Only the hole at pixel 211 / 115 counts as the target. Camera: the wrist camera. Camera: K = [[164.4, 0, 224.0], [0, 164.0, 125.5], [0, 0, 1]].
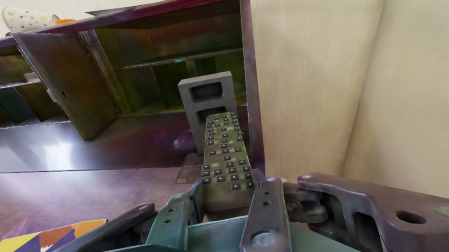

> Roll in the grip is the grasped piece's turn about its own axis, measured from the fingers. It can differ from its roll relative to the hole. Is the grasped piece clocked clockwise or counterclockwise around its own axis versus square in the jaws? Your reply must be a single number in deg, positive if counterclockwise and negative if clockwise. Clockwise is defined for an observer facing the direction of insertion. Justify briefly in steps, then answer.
Across its leading end, its midline runs from (209, 120) to (233, 116)
Square in the fingers, that would run from (209, 120) to (233, 115)
So it's rolled about 2° clockwise
=> -2
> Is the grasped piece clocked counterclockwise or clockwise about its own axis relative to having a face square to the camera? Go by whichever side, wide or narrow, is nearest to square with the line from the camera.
Counterclockwise
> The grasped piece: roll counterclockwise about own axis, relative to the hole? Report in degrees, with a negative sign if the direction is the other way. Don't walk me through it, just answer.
-1
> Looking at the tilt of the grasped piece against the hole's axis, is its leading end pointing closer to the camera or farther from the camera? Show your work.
Leading end at (221, 118)
50 mm back along its center line: (223, 138)
If it were straight, that would be at (223, 136)
The difference has a component of 2.0 px farther from the camera
At about 0.72 px/mm, that's 2.0 / 0.72 = 2.8 mm
Its tail end leans asin(2.8 / 50) = 3° that way, so its leading end points closer to the camera
=> Closer
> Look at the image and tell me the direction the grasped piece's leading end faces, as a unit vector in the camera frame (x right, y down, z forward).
[-0.07, -0.52, 0.85]
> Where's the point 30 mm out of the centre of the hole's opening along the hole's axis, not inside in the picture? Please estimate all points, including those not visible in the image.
(211, 125)
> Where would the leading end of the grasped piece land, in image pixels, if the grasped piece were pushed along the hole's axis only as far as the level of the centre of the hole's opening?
(221, 114)
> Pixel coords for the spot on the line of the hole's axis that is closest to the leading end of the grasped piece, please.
(211, 119)
